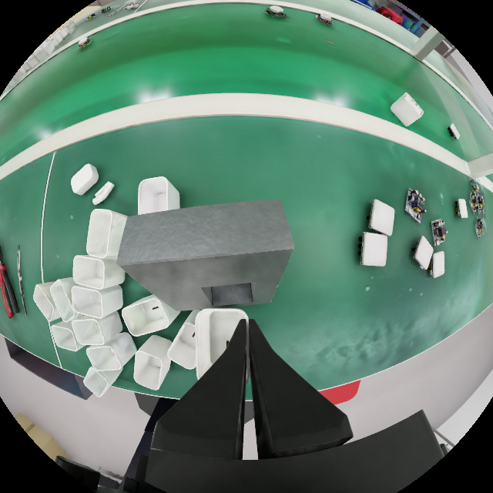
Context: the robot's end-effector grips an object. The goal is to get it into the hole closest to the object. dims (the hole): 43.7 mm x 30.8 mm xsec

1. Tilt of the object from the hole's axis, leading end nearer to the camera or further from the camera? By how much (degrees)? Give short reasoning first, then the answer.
If it were straight, the object would be seen about 77° from end-on
It's seen about 90° from end-on
Its rear end leans 90 - 77 = 13° further from the camera, so its leading end points nearer to the camera
Answer: nearer, 13°
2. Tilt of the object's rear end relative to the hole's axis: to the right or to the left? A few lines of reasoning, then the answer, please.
Leading end at x=224, y=308
20 mm back along its center line: x=225, y=339
If it were straight, that would be at x=227, y=339
The difference has a component of 2.7 px to the left
At about 1.61 px/mm, that's 2.7 / 1.61 = 1.7 mm
Its rear end leans asin(1.7 / 20) = 5° that way, so its leading end points to the right
Answer: left
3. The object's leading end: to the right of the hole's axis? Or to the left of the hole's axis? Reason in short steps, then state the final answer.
Leading end at x=224, y=308, hole at x=230, y=296
Gap along the axis ≈ 7.9 mm
Pushed straight in, it lands at x=223, y=296
Its miss has a component of 7.0 px to the left
Scale that way ≈ 1.53 px/mm
Offset = 7.0 / 1.53 = 4.6 mm
Answer: left
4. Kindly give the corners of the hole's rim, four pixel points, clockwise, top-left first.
x=200, y=287, x=255, y=282, x=253, y=302, x=212, y=306
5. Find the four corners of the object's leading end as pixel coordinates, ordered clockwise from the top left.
x=199, y=308, x=243, y=308, x=243, y=308, x=211, y=308
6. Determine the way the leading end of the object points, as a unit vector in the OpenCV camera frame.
[-0.02, -0.95, 0.30]
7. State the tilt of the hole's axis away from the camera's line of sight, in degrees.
73°
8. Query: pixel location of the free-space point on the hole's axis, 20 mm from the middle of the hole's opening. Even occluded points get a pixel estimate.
x=233, y=326
